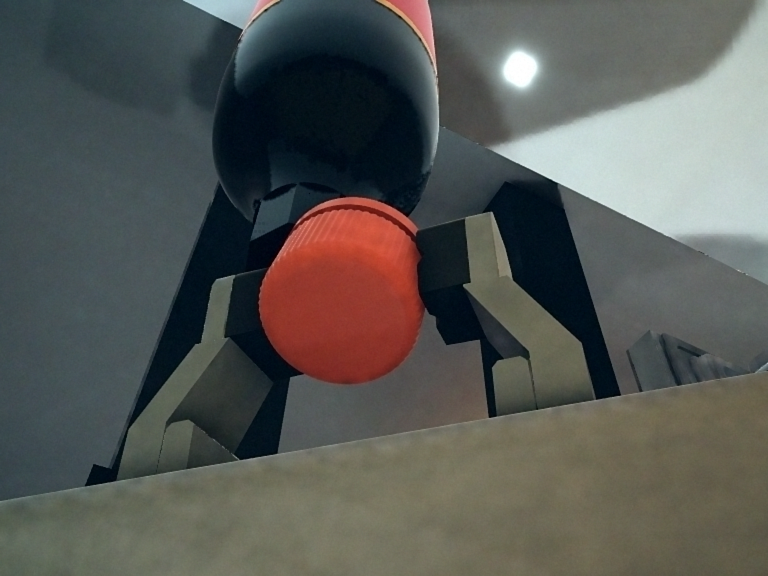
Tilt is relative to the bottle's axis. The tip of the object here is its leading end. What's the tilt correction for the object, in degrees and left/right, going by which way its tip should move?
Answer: 9° left
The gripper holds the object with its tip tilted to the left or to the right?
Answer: The tip is tilted to the right.
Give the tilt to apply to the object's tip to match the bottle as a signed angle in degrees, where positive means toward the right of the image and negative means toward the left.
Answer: -9°
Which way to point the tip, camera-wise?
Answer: Toward the camera.
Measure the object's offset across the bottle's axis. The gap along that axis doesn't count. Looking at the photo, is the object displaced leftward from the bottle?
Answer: No
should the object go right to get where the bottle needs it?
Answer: no
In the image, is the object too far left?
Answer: No
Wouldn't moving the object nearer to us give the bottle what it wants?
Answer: No
